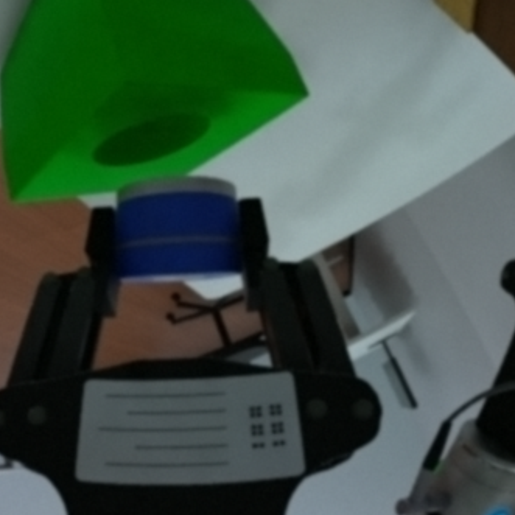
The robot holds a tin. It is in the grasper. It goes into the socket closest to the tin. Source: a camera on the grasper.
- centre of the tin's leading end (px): (176, 192)
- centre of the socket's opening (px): (152, 142)
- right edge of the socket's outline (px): (210, 124)
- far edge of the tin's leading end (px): (179, 205)
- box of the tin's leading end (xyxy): [116, 175, 236, 205]
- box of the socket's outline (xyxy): [92, 113, 210, 166]
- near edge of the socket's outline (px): (144, 121)
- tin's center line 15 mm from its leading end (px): (178, 239)
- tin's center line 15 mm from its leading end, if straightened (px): (190, 237)
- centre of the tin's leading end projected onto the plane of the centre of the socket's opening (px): (155, 128)
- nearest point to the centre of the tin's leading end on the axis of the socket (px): (170, 201)
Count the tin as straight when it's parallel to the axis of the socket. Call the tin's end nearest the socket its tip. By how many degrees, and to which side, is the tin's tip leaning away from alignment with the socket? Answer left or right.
15 degrees, right
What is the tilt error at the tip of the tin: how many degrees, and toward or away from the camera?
3° away from the camera
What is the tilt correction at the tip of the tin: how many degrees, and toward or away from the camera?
3° toward the camera
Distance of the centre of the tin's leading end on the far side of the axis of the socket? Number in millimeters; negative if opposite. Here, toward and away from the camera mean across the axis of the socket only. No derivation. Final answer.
-12.6
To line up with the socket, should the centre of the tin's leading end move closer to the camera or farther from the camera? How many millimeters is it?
12.6 mm farther
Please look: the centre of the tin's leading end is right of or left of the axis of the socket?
right
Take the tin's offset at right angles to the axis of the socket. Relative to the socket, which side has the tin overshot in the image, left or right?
Right
